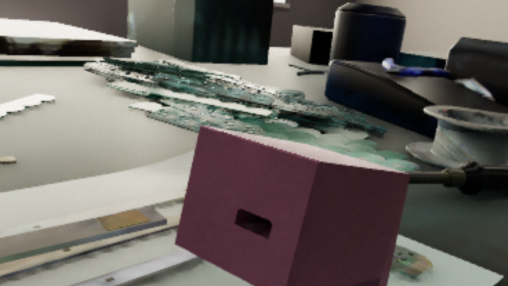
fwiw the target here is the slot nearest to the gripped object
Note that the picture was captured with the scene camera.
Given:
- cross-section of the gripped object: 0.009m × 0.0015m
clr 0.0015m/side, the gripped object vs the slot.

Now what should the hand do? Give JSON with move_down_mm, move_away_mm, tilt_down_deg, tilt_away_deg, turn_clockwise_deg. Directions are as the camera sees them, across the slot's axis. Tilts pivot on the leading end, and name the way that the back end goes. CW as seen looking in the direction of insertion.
{"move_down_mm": 2.5, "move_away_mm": -7.7, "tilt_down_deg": -11, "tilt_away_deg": -18, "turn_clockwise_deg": 0}
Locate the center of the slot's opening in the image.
(253, 223)
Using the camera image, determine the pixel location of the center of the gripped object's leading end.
(158, 215)
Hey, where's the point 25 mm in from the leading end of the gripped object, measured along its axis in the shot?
(41, 241)
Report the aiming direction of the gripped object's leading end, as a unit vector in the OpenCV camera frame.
[0.79, -0.19, 0.58]
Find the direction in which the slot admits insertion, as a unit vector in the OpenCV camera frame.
[0.60, 0.01, 0.80]
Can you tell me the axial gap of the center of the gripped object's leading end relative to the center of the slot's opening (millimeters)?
24 mm
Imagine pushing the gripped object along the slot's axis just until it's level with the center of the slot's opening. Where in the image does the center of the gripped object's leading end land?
(230, 214)
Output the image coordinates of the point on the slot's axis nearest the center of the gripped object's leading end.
(181, 225)
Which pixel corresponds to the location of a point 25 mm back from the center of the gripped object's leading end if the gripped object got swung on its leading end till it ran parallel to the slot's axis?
(53, 216)
